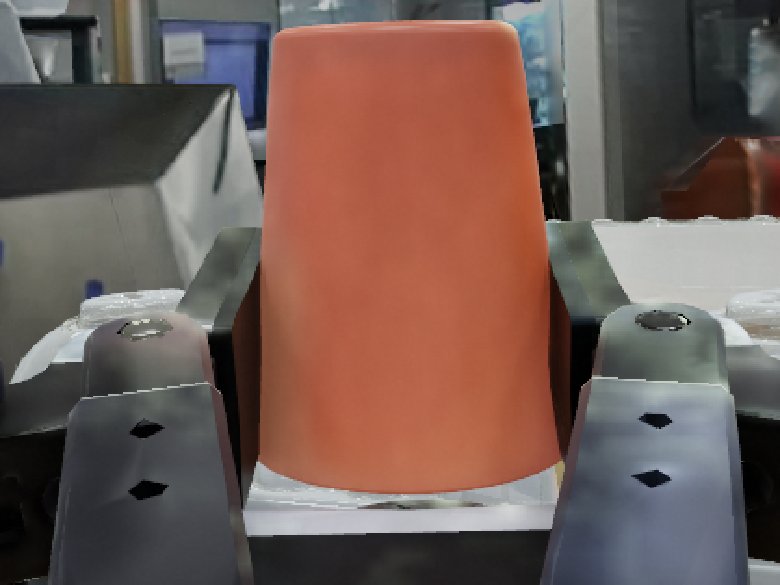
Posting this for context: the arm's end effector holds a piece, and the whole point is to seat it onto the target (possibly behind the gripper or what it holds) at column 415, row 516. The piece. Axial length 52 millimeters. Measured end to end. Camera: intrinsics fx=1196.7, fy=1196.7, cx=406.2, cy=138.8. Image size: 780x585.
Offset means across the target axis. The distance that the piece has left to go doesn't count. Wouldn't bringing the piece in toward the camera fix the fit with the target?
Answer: No
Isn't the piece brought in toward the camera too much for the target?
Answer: Yes
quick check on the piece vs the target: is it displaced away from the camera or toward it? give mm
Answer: toward the camera, 2.4 mm
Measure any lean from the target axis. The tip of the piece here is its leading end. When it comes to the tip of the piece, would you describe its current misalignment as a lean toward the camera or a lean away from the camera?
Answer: Away
